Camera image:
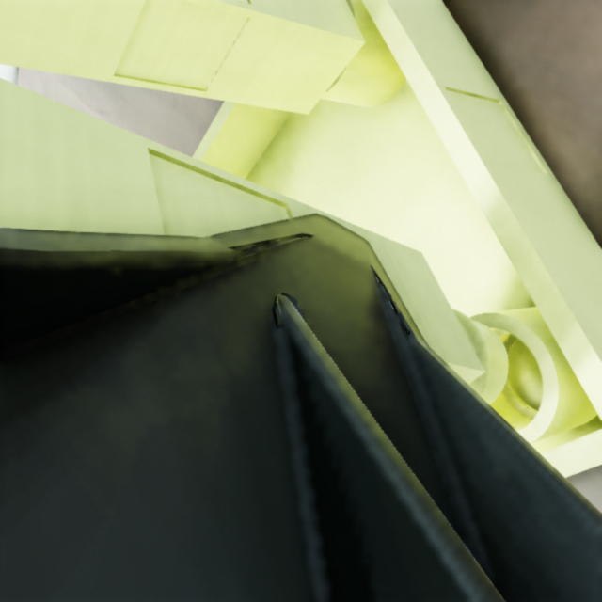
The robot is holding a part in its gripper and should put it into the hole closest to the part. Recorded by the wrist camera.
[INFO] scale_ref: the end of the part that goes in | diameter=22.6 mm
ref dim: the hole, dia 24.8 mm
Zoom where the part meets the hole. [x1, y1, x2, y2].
[330, 240, 580, 490]
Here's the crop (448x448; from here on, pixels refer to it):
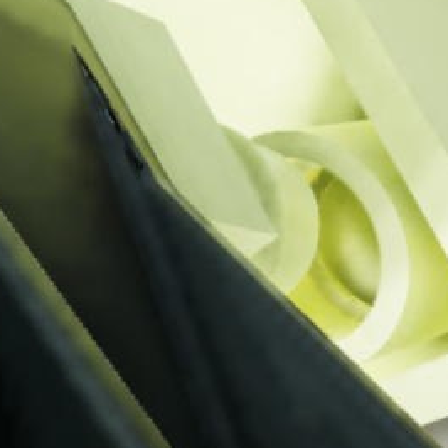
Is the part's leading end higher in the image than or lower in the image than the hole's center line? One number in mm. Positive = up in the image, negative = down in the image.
4.1
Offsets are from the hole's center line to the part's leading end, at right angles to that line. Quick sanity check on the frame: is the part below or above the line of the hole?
Above
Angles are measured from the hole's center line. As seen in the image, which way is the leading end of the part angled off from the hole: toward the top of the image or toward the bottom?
bottom
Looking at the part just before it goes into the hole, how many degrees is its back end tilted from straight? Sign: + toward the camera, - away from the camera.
+5.7°
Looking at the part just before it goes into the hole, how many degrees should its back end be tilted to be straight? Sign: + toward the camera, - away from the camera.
-5.7°
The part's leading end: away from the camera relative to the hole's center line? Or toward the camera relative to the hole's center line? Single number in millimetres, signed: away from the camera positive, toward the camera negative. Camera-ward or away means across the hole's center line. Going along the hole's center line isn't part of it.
1.3
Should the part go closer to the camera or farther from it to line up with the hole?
Closer
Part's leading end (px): (251, 229)
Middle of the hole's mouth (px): (292, 252)
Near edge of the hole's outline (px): (377, 234)
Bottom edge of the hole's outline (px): (319, 347)
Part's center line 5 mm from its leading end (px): (228, 223)
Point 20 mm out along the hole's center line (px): (194, 276)
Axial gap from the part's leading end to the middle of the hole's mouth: 5.4 mm
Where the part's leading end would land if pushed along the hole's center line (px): (276, 223)
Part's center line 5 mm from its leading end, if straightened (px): (227, 234)
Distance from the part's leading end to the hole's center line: 4.3 mm
